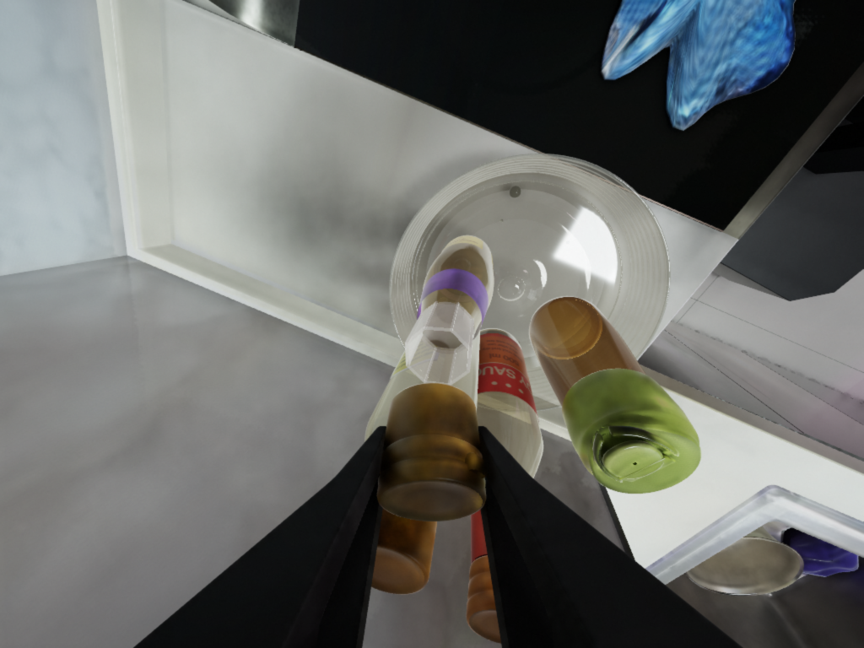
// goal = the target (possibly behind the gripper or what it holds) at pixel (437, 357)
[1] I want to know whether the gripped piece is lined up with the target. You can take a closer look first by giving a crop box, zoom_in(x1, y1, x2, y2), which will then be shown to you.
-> zoom_in(300, 310, 610, 620)
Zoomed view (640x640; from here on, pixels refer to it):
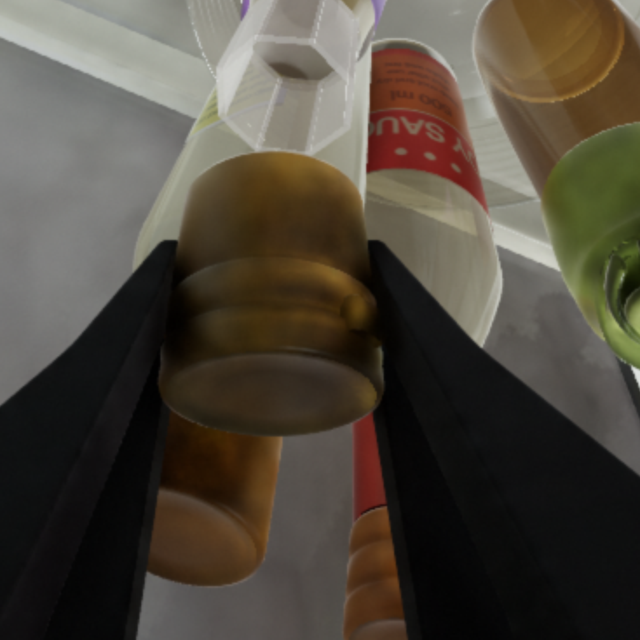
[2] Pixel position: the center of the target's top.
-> (283, 98)
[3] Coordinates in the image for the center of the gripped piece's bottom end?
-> (273, 207)
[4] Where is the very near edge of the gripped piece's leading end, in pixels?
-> (294, 150)
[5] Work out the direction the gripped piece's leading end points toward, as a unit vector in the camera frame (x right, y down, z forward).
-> [0.01, -0.61, 0.79]
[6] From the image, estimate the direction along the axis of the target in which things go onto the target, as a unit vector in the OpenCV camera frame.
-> [0.17, -0.40, 0.90]
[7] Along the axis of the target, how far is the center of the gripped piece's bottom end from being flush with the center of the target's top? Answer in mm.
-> 10 mm
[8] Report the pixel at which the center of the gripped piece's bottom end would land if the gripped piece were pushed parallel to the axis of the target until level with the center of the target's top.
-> (281, 174)
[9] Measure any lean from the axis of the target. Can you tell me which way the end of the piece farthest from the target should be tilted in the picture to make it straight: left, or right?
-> Left
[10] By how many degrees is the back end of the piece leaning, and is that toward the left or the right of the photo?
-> 11°, toward the right.
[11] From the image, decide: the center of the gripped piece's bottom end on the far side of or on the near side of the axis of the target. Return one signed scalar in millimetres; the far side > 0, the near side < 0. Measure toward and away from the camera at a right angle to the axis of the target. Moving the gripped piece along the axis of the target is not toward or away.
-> 18
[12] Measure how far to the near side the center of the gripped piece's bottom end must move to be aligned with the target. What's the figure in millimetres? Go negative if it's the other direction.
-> 18
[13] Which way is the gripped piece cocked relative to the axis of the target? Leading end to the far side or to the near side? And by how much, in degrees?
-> Near side, 12°
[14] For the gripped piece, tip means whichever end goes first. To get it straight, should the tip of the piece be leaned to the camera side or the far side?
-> Lean it 12° to the far side.
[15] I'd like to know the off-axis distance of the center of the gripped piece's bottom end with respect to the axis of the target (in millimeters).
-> 18 mm
